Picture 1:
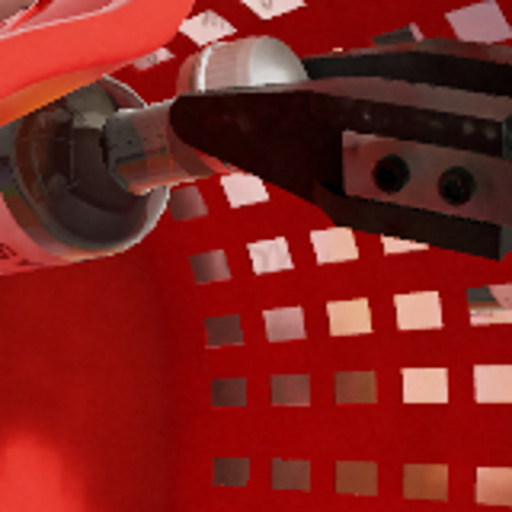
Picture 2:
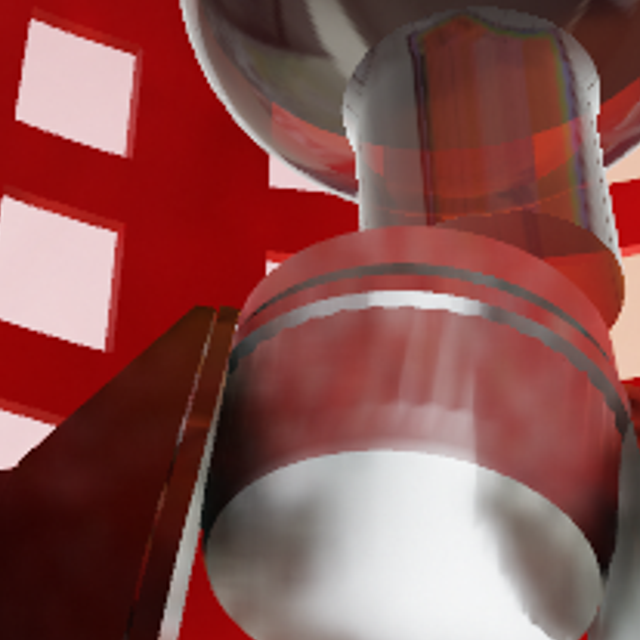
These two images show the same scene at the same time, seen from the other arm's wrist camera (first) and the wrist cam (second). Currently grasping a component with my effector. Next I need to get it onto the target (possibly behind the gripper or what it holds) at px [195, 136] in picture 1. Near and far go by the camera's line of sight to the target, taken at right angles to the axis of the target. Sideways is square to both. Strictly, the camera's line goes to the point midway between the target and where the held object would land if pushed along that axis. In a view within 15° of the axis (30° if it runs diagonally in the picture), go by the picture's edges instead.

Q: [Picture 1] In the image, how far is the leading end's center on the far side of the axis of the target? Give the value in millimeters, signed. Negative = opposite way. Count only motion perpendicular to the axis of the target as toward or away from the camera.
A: 3
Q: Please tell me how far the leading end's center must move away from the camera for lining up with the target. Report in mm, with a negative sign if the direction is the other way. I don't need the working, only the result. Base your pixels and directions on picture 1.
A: -3
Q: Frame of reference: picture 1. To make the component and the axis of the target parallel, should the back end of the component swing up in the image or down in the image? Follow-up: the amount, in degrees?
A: 1° down
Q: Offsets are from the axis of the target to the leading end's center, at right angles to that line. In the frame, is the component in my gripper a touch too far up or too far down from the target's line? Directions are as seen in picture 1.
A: up
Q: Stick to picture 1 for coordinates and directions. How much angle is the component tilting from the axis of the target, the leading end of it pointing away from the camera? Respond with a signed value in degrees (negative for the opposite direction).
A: -8
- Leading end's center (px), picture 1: (212, 114)
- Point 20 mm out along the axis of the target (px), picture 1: (283, 117)
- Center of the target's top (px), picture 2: (495, 301)
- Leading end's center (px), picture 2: (423, 359)
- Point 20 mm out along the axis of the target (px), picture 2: (531, 601)
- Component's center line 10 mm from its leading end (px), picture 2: (409, 500)
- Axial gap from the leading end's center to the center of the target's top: 2 mm
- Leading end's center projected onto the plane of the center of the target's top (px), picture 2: (420, 326)
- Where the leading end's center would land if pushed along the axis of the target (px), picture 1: (203, 116)
